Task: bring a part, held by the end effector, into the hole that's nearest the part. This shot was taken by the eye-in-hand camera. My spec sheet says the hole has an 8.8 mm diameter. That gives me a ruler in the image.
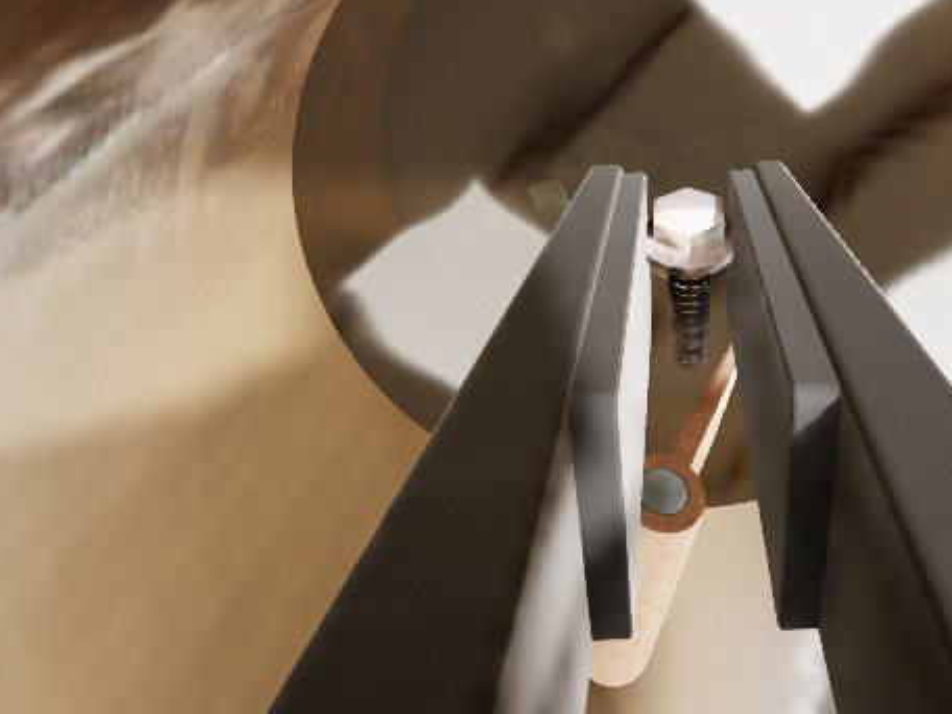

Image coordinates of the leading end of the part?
(689, 356)
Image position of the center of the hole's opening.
(662, 490)
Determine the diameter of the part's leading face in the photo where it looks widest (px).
38
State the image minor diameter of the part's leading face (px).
31
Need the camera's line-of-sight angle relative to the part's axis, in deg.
38
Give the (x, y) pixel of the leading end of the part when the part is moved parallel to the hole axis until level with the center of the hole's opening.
(643, 500)
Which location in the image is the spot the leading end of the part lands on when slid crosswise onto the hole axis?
(709, 349)
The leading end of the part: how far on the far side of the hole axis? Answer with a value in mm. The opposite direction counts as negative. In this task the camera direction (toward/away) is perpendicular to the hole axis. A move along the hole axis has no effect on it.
-3
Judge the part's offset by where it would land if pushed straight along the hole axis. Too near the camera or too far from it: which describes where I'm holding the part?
Too near the camera.
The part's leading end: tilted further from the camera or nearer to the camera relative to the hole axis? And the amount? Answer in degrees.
16° further
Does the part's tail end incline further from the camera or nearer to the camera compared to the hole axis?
Nearer
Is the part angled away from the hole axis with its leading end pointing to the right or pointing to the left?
Right
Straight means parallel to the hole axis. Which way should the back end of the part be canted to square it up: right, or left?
It should be canted right.
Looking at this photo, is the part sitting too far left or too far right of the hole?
It's sitting too far left.
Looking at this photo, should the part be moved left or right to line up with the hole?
It should be moved right.
